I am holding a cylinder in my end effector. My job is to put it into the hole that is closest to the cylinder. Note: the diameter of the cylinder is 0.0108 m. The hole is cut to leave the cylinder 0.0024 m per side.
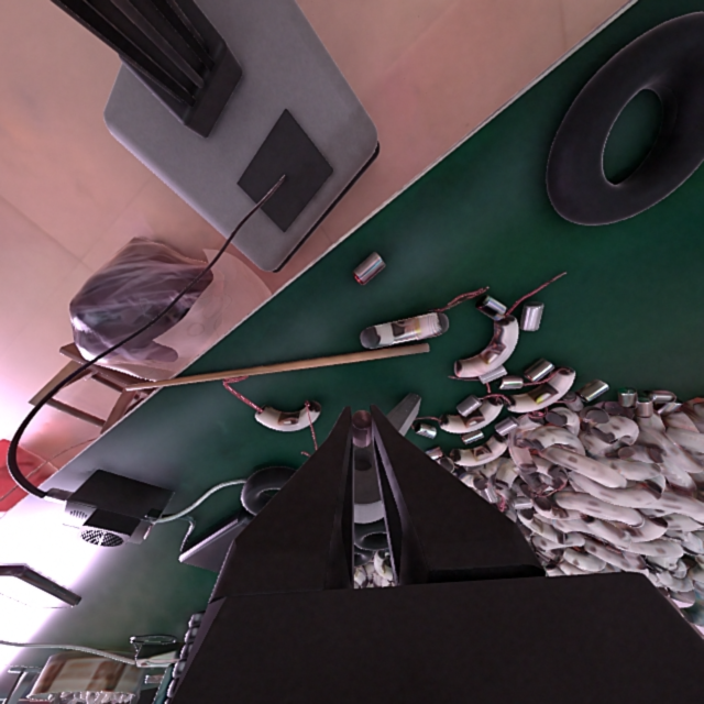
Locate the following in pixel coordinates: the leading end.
(361, 438)

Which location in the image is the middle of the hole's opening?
(361, 459)

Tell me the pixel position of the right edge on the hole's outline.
(374, 460)

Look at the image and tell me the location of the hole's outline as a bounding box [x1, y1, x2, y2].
[349, 448, 373, 471]

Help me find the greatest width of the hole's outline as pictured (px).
25 px

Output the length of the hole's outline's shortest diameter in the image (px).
22 px

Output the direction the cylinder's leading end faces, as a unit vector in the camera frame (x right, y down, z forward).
[0.00, 0.77, 0.64]

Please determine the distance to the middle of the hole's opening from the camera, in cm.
15.4 cm

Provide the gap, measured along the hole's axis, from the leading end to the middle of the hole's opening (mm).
26.2 mm

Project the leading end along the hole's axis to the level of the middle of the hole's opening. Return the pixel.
(360, 466)

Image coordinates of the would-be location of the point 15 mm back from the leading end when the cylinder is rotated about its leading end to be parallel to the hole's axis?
(362, 418)

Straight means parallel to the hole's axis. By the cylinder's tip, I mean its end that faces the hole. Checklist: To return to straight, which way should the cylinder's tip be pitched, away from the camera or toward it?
The tip should be pitched 10.2° toward the camera.

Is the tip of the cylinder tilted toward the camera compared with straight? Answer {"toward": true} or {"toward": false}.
{"toward": false}

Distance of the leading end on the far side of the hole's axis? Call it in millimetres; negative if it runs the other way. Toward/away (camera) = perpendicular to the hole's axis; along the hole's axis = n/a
-5.1
